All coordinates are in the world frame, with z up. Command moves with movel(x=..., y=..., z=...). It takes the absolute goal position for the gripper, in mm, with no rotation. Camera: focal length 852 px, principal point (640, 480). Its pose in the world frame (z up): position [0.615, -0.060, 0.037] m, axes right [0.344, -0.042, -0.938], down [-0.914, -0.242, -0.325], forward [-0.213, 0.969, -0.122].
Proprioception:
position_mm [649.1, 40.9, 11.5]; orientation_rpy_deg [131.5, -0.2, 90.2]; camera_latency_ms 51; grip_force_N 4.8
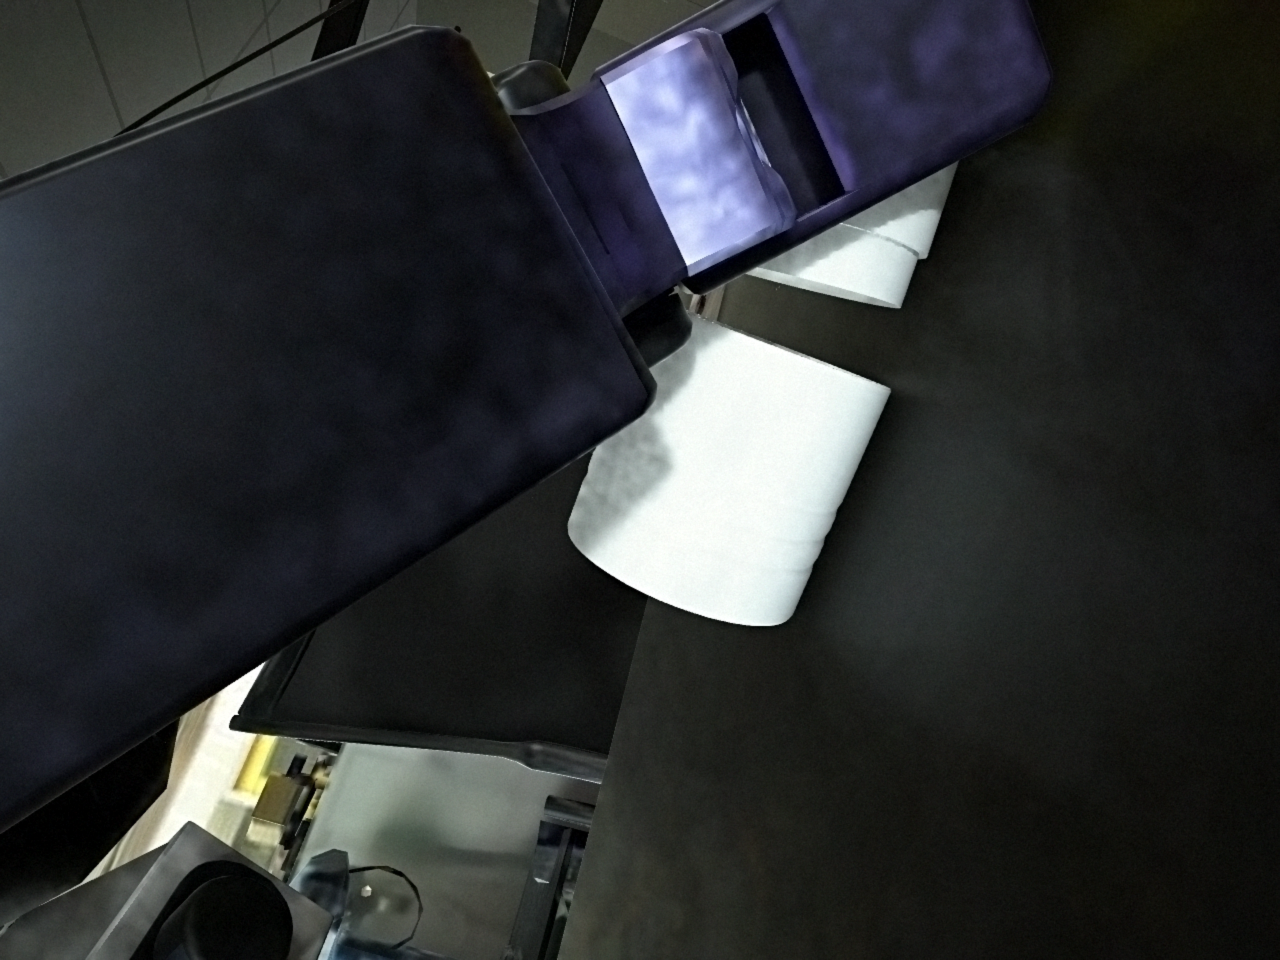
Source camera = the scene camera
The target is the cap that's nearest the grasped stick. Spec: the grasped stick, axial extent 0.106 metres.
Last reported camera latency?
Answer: 51 ms
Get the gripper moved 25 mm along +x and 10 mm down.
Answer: movel(x=674.1, y=40.9, z=1.5)
